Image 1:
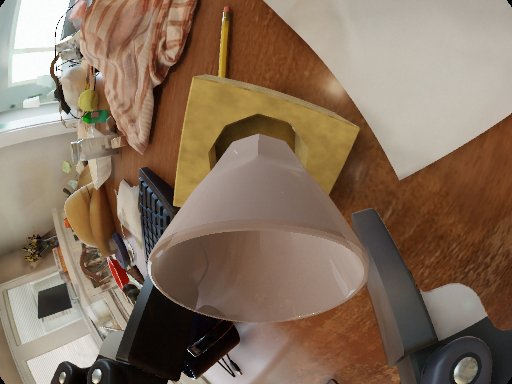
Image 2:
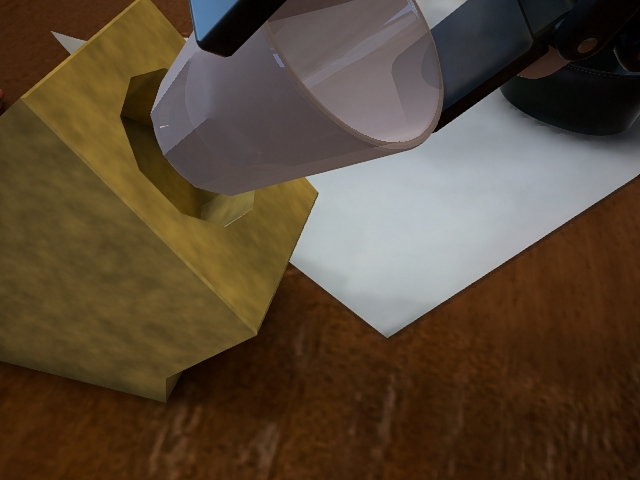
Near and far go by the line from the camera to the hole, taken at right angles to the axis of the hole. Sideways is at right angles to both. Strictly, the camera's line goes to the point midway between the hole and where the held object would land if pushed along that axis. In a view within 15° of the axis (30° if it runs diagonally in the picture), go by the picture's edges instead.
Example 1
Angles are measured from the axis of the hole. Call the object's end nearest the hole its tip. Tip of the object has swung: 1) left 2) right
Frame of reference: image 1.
2

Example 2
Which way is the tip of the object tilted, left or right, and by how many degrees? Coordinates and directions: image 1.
Right, 6 degrees

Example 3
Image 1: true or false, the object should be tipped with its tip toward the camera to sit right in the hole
false
